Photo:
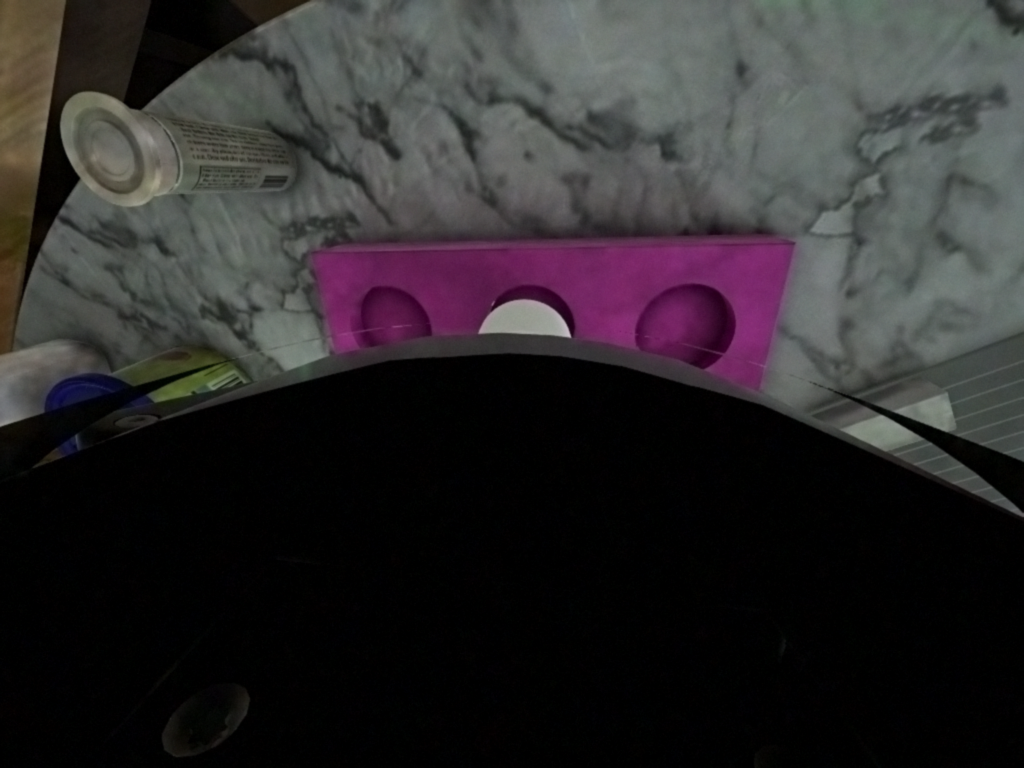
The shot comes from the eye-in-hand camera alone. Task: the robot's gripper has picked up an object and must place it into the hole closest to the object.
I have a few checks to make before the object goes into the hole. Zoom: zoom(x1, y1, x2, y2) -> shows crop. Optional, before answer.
zoom(450, 270, 630, 450)
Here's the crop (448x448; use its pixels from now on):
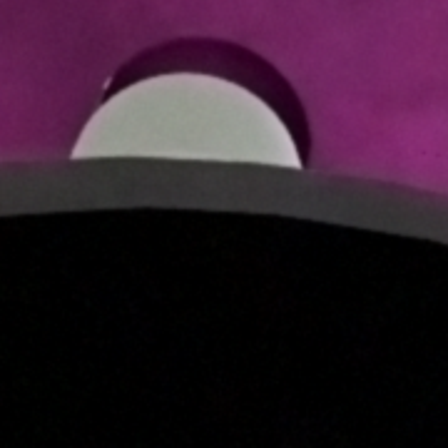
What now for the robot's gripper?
Swing the object's rear end 5.6 deg left, pivoting on its leading end. Shift the object 1.9 mm to the near side. Then push it straight in.
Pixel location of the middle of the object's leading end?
(184, 187)
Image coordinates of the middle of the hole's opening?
(197, 149)
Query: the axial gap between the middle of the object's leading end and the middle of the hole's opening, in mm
17.2
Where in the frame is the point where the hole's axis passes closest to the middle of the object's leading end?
(187, 178)
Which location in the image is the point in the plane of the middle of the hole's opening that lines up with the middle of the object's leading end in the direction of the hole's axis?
(195, 157)
